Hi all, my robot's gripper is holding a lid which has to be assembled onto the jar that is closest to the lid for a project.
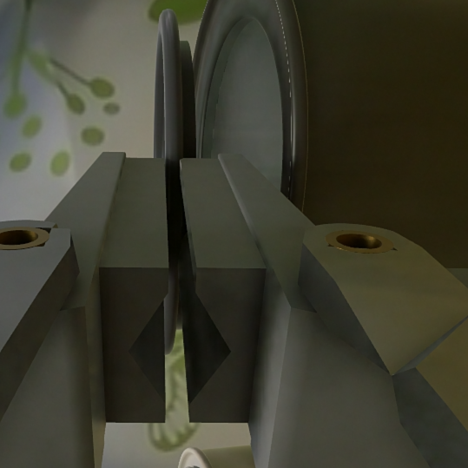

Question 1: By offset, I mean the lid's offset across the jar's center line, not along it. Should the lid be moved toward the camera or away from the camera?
away from the camera
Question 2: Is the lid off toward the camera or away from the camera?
toward the camera
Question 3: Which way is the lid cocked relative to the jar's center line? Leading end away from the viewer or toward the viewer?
Toward
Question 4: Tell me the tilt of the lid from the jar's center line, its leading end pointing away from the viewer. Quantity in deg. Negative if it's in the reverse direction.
-7
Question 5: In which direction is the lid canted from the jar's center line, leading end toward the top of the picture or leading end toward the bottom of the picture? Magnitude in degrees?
Down, 1°
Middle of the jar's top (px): [221, 168]
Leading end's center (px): [181, 193]
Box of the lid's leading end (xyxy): [172, 41, 196, 328]
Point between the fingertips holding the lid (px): [171, 214]
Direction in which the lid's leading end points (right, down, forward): [1.00, 0.00, 0.05]
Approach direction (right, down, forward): [0.98, -0.06, 0.17]
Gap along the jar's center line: 13.3 mm
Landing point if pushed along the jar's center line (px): [229, 192]
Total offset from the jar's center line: 10.5 mm
